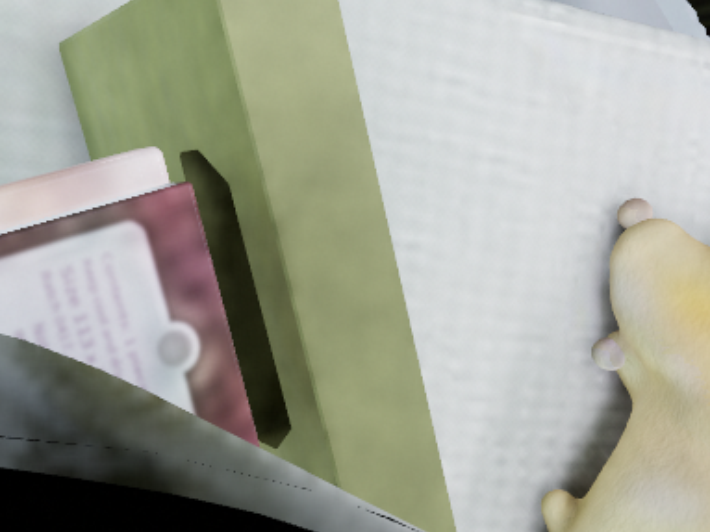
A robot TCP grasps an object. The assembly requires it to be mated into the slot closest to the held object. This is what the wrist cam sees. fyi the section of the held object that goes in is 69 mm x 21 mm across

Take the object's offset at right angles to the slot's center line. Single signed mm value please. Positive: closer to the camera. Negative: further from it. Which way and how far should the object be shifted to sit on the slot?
-23.1
